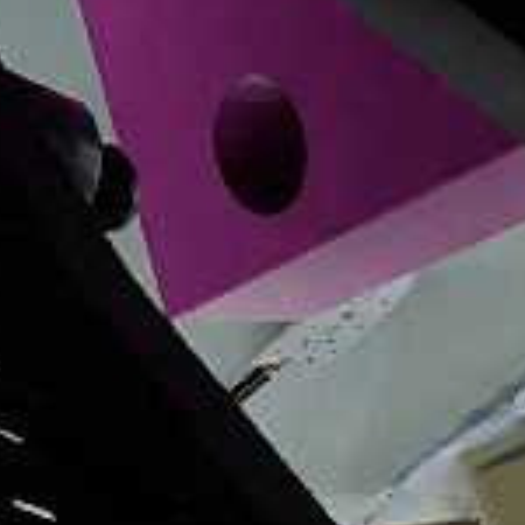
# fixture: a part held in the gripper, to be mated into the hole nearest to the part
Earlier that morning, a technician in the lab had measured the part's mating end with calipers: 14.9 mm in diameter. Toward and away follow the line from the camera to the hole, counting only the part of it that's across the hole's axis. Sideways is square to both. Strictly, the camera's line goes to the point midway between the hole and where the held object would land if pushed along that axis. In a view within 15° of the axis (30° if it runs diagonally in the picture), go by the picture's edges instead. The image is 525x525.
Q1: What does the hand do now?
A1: Tilt the part's back end 16° toward the bottom of the picture, pivoting on its leading end. Move the part 6 mm toward the top of the picture and 8 mm further from the camera. Then guide it straight in.
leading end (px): [117, 195]
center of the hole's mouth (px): [258, 144]
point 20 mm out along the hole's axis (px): [130, 137]
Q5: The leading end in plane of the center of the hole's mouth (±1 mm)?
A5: no
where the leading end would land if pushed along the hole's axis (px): [309, 202]
